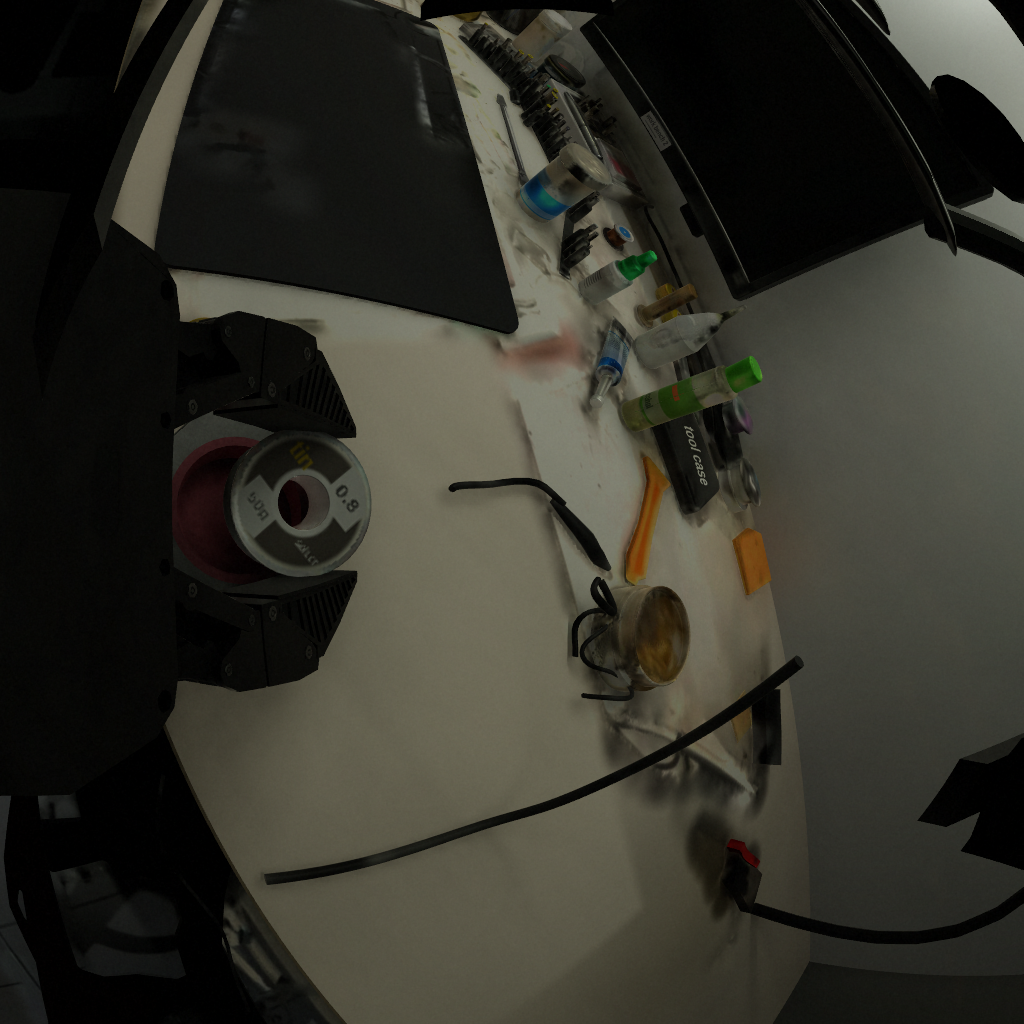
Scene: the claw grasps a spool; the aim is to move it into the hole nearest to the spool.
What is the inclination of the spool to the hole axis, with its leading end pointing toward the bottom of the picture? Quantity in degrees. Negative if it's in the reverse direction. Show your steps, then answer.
Leading end at (286, 503)
30 mm back along its center line: (304, 504)
If it were straight, that would be at (304, 485)
The difference has a component of 18.2 px toward the bottom of the picture
At about 2.53 px/mm, that's 18.2 / 2.53 = 7.2 mm
Its tail end leans asin(7.2 / 30) = 14° that way, so its leading end points toward the top of the picture
Answer: -14
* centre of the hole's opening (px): (240, 508)
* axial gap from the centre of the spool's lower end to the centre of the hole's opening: 10.4 mm
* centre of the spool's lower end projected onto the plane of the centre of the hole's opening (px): (280, 508)
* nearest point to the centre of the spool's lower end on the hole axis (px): (243, 502)
